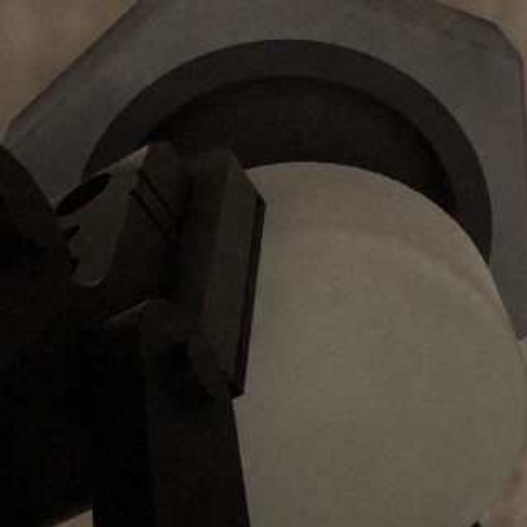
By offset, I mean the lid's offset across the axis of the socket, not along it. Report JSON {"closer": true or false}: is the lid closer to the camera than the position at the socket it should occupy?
{"closer": true}
